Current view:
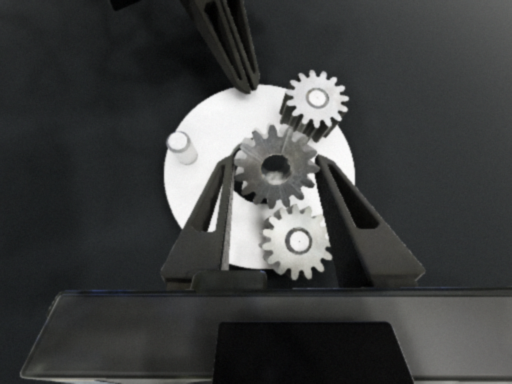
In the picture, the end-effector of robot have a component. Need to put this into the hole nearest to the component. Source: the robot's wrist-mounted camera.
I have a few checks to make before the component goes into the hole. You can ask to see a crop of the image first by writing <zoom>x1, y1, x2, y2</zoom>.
<zoom>190, 90, 360, 260</zoom>
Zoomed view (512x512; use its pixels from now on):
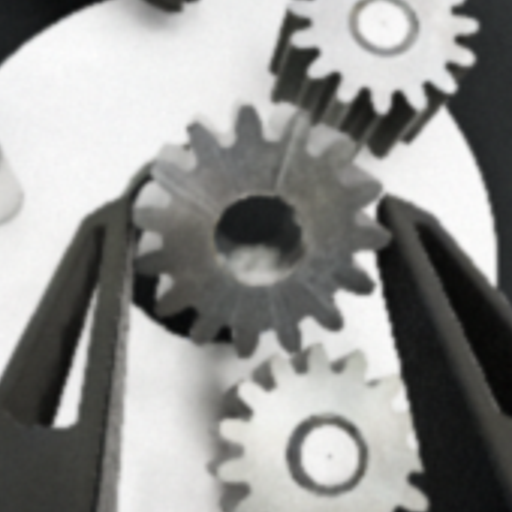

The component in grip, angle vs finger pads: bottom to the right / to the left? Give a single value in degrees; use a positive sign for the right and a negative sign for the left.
0
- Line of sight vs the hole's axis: 18°
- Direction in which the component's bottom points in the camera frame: [0.01, -0.34, 0.94]
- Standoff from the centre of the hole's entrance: 26.0 mm
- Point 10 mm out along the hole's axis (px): [221, 224]
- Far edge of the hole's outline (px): [249, 145]
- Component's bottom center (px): [249, 208]
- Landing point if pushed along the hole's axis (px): [234, 246]
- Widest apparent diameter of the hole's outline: 211 px
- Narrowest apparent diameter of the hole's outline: 200 px

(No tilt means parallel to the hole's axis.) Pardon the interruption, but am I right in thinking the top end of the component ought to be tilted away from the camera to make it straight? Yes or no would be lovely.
Yes

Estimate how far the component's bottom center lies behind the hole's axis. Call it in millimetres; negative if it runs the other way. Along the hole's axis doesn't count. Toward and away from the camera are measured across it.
-0.6
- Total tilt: 31°
